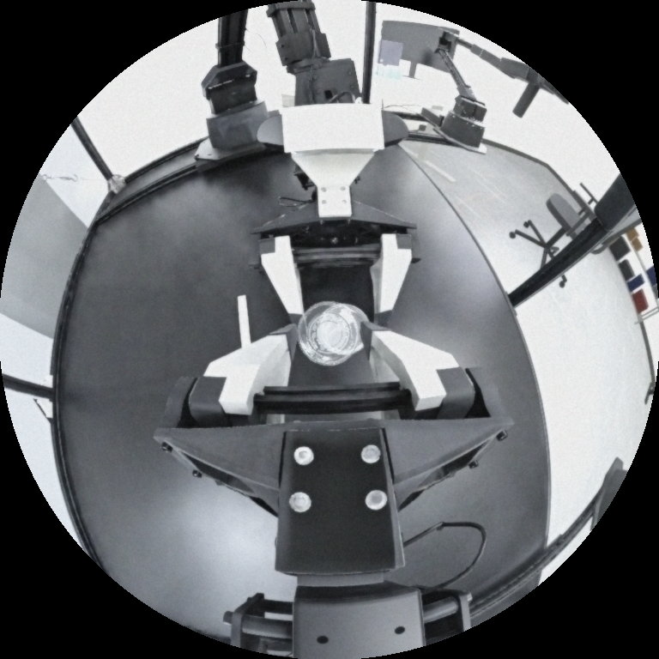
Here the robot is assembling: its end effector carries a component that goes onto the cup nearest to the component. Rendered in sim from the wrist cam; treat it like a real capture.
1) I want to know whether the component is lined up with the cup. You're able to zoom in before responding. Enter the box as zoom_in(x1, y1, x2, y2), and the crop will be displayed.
zoom_in(280, 260, 420, 400)
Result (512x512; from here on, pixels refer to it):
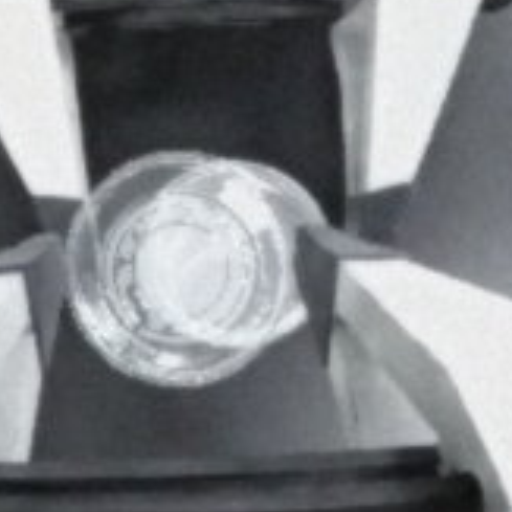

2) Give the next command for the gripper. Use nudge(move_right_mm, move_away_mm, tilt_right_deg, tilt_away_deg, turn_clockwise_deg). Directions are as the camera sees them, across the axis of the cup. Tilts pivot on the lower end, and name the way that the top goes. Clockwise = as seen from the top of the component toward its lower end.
nudge(11.5, 10.0, -2, 21, 0)
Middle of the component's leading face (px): (179, 269)
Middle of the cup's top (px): (235, 249)
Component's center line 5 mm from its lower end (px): (179, 270)
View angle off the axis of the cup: 20°
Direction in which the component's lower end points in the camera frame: [0.00, -0.03, 1.00]
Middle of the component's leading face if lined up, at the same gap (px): (238, 227)
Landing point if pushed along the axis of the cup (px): (179, 287)
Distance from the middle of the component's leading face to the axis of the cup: 15.2 mm
